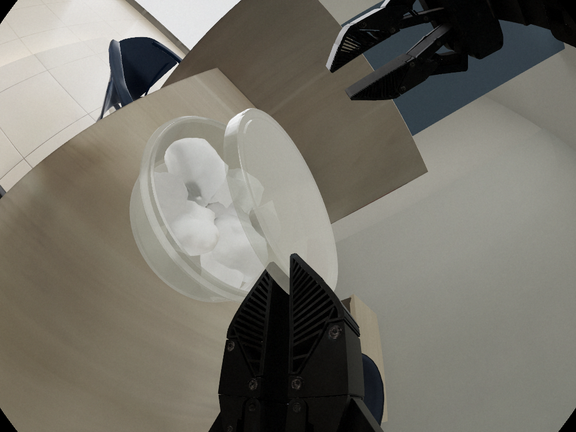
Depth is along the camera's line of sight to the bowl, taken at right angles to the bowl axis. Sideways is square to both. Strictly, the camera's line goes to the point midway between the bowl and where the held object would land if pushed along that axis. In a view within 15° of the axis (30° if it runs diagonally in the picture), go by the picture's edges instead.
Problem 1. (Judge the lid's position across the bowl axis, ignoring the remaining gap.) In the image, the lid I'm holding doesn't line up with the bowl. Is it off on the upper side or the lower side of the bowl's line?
lower
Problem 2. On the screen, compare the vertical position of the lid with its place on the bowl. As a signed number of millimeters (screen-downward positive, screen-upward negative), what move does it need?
-23.4 mm
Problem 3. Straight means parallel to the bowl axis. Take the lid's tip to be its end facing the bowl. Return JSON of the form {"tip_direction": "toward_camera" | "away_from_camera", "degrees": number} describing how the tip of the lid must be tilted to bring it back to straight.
{"tip_direction": "away_from_camera", "degrees": 6}
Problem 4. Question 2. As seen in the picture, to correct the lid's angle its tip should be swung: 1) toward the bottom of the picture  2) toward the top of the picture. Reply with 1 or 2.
1
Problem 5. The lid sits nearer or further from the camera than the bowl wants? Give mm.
Further, 23.5 mm.
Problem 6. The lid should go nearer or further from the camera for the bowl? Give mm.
Nearer, 23.5 mm.
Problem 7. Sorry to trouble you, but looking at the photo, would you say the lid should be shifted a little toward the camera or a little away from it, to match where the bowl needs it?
toward
